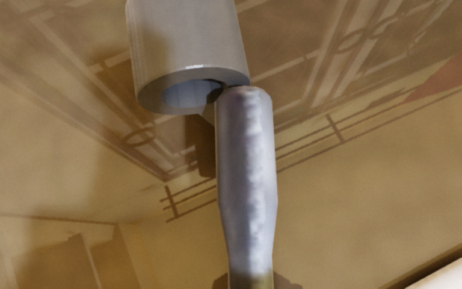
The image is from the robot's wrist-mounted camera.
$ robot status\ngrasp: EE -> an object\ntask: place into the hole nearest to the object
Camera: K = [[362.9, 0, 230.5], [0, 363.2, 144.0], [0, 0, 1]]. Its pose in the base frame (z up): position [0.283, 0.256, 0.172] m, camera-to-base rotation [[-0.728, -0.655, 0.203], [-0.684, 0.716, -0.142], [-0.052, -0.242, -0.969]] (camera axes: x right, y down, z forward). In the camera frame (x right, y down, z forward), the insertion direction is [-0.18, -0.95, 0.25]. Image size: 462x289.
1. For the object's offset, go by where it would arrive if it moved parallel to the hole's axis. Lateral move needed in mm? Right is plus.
-14 mm
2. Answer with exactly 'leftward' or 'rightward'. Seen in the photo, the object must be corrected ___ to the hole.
leftward
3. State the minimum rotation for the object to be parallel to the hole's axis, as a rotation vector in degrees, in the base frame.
[1, 2, 8]
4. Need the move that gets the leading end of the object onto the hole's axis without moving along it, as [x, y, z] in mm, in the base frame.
[8.5, 11.4, -2.5]
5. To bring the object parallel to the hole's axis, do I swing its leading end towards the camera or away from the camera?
away
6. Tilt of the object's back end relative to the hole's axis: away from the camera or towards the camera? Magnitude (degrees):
2° away
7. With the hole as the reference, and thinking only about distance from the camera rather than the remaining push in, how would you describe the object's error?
Closer to the camera than the target
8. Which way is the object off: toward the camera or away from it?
Toward the camera, 3 mm.
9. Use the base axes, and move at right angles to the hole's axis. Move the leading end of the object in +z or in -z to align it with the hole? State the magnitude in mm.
3 mm -z
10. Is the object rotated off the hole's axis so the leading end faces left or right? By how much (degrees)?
8° right
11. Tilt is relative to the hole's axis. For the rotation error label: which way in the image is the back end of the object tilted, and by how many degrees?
Left, 8°
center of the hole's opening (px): (194, 94)
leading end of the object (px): (242, 93)
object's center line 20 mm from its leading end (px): (246, 160)
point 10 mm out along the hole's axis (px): (199, 125)
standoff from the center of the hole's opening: 4 mm
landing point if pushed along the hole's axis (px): (240, 82)
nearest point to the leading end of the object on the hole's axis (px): (196, 105)
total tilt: 8°
